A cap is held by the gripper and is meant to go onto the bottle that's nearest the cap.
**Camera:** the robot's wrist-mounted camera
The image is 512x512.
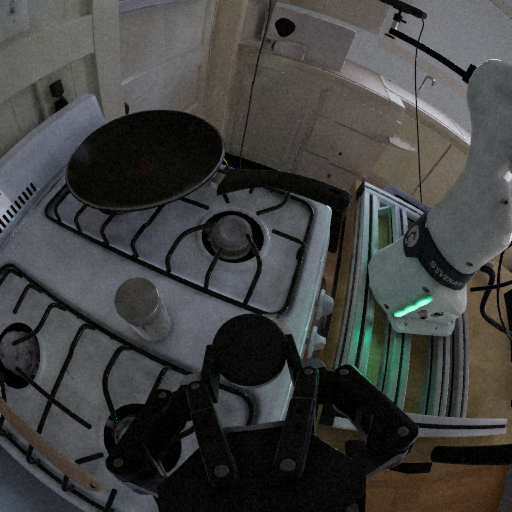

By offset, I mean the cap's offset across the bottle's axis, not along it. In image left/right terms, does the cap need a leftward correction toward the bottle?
No

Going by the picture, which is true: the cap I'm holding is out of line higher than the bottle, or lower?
lower

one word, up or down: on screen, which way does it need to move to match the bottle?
up

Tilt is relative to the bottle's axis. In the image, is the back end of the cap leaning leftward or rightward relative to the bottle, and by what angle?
Leftward, 12.7°

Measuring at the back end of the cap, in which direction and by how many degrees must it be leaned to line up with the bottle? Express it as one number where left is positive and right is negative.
-12.7°

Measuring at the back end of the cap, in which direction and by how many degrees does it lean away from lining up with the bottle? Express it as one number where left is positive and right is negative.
+12.7°
